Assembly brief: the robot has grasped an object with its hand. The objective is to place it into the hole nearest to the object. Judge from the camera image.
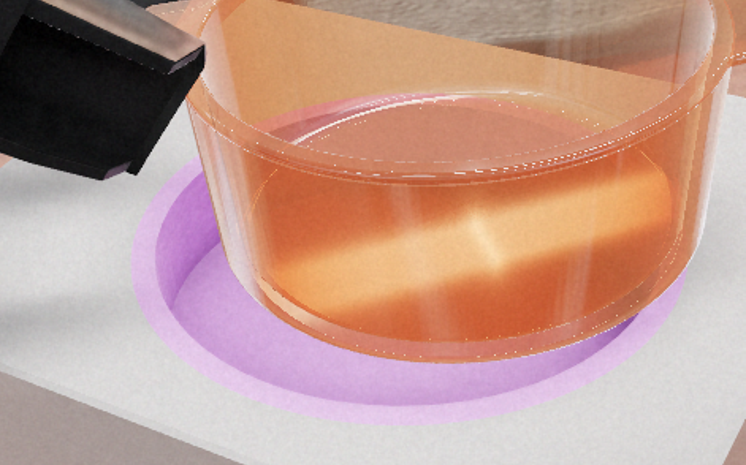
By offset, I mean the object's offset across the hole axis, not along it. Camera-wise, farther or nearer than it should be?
Farther
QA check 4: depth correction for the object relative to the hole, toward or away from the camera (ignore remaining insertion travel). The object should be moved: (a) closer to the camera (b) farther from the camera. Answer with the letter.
a
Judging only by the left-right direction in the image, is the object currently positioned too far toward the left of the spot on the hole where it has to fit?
No
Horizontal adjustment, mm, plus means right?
-9.3 mm
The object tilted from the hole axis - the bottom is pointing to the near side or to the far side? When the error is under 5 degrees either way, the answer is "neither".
neither
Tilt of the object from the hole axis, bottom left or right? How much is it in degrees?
2 degrees right
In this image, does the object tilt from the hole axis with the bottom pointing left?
No
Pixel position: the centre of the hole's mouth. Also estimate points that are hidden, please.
(402, 235)
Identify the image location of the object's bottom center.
(456, 216)
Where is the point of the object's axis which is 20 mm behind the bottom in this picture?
(452, 118)
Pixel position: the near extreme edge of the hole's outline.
(400, 406)
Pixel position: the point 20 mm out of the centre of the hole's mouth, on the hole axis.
(400, 137)
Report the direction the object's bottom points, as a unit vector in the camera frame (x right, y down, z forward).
[0.13, 0.79, 0.61]
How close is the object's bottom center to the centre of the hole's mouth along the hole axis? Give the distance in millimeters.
1.6 mm
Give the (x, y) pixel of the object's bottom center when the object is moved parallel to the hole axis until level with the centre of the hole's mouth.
(456, 224)
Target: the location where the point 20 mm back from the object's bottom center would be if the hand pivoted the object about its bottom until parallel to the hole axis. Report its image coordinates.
(457, 118)
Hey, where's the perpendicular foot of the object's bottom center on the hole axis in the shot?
(402, 227)
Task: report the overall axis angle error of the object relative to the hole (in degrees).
2
